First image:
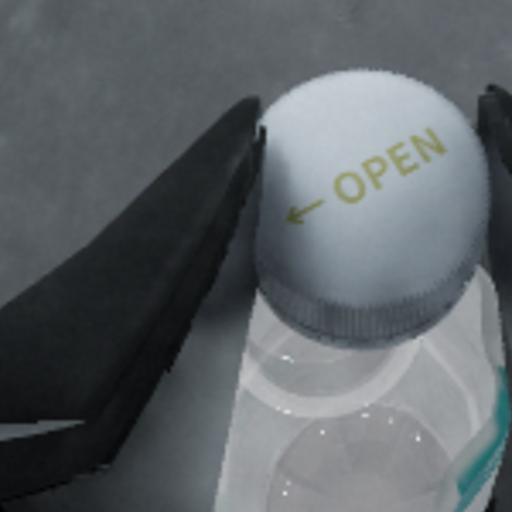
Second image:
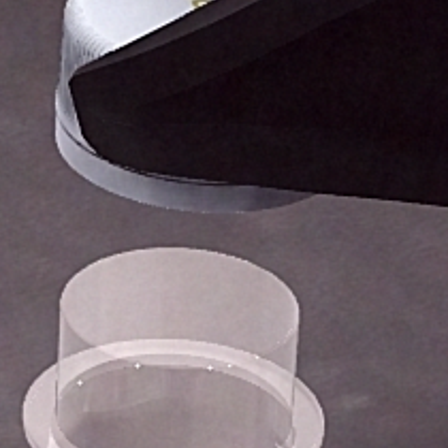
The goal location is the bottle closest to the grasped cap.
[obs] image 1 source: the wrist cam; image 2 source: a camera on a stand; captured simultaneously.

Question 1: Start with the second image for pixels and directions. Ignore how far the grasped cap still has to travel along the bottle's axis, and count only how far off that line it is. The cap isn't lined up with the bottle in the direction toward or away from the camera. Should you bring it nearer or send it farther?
Nearer
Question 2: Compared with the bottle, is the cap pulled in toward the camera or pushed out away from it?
Pushed out
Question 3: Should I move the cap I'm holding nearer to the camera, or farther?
I should move it nearer.
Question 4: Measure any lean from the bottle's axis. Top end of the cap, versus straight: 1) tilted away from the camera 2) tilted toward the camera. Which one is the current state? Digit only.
1
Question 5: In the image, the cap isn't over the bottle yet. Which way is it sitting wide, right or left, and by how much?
Right, 1.2 mm
